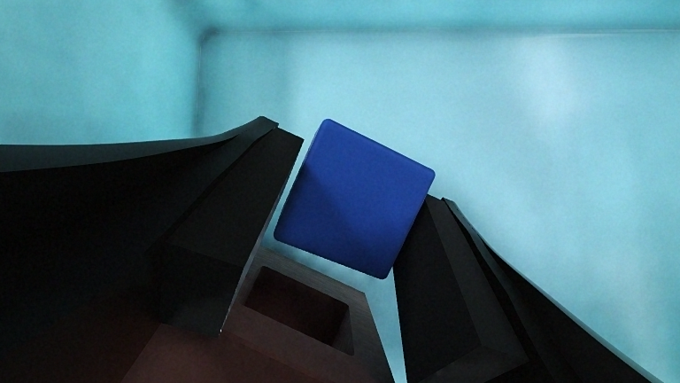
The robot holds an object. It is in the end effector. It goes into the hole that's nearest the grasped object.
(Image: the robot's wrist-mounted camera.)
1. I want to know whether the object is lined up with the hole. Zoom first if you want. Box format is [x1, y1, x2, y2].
[130, 23, 490, 383]
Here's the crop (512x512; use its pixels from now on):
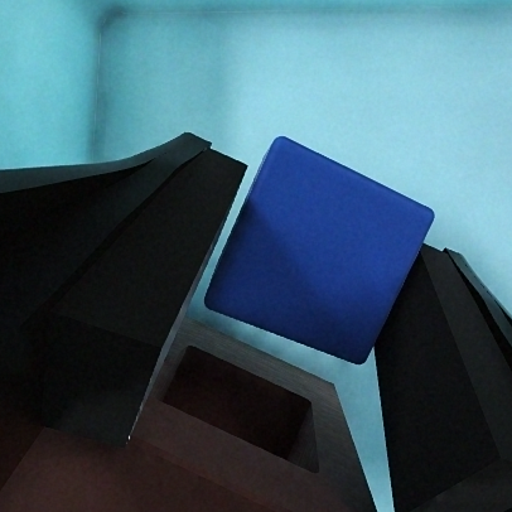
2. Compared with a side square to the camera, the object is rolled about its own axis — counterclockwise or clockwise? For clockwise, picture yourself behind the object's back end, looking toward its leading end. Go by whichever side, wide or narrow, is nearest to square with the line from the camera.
Counterclockwise
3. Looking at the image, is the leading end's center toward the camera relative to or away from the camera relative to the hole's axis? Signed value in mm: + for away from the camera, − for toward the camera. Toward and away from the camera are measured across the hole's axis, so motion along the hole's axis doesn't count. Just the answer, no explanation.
0
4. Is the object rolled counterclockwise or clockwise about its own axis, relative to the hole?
Counterclockwise
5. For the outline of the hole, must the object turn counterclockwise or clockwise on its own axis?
Clockwise
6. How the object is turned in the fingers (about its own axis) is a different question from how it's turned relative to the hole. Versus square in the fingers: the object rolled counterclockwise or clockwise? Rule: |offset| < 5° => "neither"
neither
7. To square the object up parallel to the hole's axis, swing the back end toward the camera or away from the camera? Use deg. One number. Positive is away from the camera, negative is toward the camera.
9
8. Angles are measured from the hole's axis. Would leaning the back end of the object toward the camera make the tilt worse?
Yes
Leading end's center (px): x=278, y=310
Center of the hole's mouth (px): x=239, y=394
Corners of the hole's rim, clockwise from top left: x=128, y=386, x=190, y=344, x=311, y=400, x=320, y=476
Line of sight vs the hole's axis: 70°
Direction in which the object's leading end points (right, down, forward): [-0.41, 0.91, 0.07]
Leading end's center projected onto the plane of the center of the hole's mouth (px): x=240, y=395
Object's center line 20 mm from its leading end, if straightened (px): x=313, y=232
